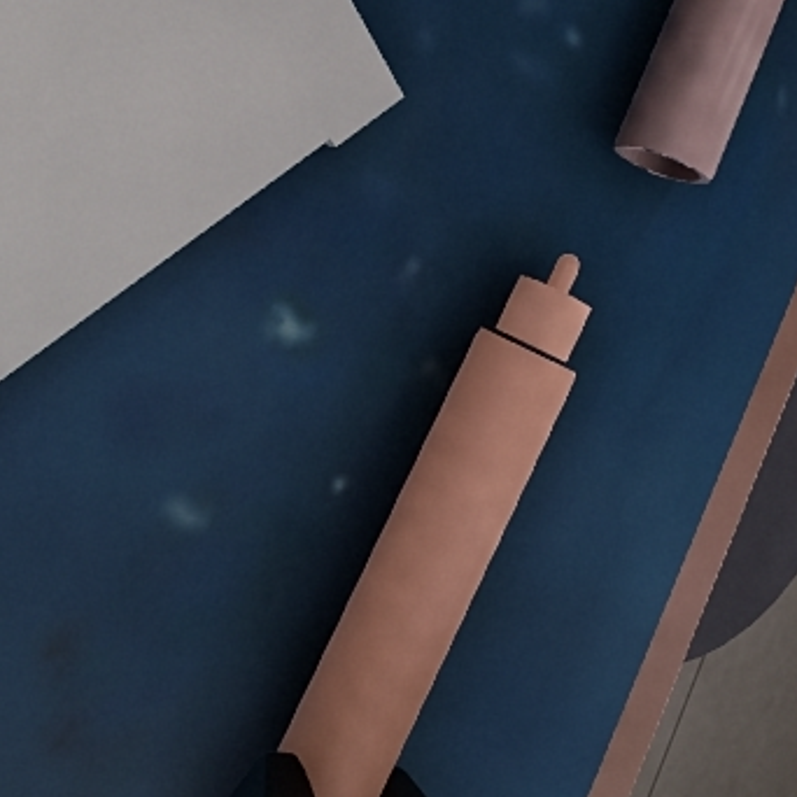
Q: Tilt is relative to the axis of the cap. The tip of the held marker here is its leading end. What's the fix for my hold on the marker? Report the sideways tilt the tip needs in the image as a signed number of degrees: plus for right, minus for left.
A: -3°

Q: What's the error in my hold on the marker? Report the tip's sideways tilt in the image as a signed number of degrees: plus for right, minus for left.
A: 3°

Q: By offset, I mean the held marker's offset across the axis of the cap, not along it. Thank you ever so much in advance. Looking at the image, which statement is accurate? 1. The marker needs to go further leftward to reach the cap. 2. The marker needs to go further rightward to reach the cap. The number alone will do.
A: 2

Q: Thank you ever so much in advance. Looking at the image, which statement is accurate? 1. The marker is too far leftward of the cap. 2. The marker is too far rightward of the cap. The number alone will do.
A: 1

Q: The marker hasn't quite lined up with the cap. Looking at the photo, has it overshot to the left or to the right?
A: It has overshot to the left.

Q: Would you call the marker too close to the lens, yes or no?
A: Yes

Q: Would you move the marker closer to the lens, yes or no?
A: No

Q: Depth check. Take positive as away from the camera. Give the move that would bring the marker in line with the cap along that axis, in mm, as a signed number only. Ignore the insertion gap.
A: +4

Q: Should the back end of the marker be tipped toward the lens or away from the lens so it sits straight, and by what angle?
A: Away from the lens, 4°
